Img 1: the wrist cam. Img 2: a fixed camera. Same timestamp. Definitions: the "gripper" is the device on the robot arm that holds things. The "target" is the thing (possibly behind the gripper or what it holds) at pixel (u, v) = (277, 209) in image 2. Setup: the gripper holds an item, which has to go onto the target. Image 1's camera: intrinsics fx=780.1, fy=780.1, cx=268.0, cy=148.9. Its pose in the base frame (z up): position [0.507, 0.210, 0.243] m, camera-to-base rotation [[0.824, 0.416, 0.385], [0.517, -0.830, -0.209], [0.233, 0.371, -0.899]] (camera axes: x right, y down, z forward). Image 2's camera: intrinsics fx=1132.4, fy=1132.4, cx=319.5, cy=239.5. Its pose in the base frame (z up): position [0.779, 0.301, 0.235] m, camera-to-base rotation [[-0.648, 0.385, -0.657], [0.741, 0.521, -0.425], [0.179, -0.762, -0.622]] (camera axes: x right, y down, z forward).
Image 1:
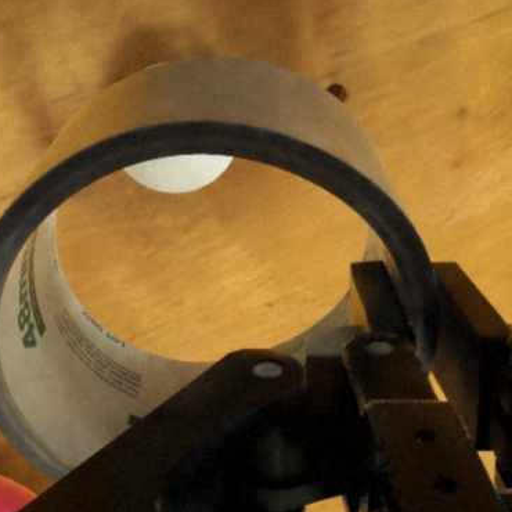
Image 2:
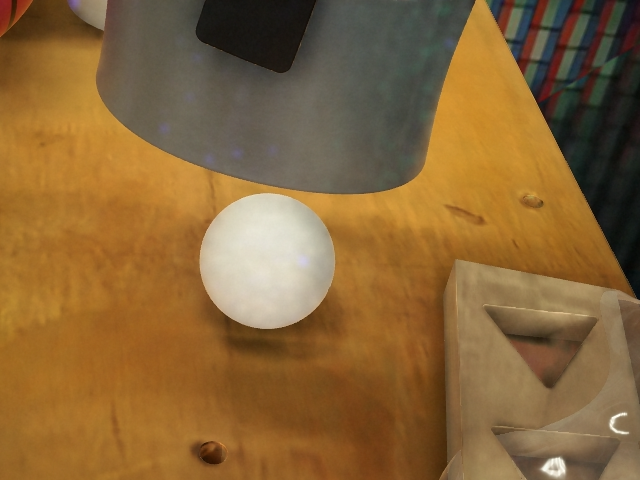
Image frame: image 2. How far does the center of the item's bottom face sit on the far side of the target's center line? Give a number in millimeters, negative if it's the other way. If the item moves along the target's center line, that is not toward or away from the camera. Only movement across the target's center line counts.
-1.2
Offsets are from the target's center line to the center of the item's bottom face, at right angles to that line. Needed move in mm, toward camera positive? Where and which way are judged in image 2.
-1.2 mm
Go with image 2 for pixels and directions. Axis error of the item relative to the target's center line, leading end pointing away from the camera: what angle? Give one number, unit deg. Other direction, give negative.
-12
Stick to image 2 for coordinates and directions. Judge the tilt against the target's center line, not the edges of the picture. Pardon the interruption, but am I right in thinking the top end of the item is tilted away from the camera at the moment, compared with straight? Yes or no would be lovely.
Yes
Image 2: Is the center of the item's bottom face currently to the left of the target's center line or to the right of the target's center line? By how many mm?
Left, 8.6 mm
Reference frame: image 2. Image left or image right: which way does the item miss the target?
Image left
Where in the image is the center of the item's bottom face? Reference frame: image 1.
[210, 229]
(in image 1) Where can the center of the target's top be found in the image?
[183, 151]
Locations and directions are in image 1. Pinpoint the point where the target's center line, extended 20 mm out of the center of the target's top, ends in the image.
[194, 180]
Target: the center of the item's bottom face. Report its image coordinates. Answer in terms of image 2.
[264, 111]
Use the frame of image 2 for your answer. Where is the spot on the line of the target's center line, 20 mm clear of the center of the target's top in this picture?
[289, 152]
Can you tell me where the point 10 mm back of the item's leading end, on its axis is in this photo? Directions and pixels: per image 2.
[272, 76]
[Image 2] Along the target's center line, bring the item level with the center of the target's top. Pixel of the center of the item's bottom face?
[247, 206]
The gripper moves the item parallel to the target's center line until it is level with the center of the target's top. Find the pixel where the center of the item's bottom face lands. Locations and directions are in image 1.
[191, 177]
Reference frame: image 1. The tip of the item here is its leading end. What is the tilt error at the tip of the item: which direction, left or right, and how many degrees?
Right, 11°
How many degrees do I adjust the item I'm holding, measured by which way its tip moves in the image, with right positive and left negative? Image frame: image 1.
-11°
